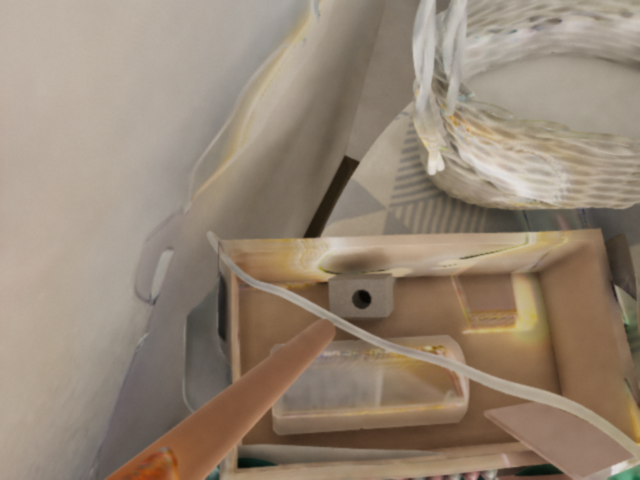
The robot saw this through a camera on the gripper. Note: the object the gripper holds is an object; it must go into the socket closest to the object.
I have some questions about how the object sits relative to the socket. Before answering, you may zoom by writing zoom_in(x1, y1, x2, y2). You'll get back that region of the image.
zoom_in(260, 240, 420, 400)
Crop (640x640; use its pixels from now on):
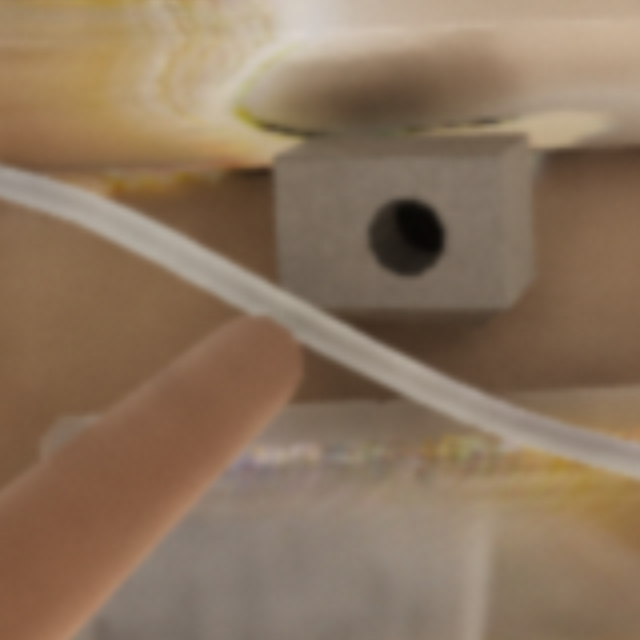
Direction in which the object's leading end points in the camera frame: [0.18, 0.00, 0.98]
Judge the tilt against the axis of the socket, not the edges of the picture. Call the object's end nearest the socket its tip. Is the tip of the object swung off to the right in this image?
No.
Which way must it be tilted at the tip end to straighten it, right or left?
right
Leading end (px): (254, 363)
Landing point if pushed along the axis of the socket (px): (438, 216)
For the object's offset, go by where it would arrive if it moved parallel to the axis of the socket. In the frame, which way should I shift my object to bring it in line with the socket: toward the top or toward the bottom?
bottom
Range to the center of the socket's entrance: 30.0 cm
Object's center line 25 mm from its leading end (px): (201, 411)
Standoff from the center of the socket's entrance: 90 mm
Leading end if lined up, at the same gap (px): (210, 391)
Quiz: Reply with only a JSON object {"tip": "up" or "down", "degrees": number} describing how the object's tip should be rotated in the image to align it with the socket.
{"tip": "up", "degrees": 4}
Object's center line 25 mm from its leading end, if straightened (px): (173, 428)
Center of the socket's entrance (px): (406, 237)
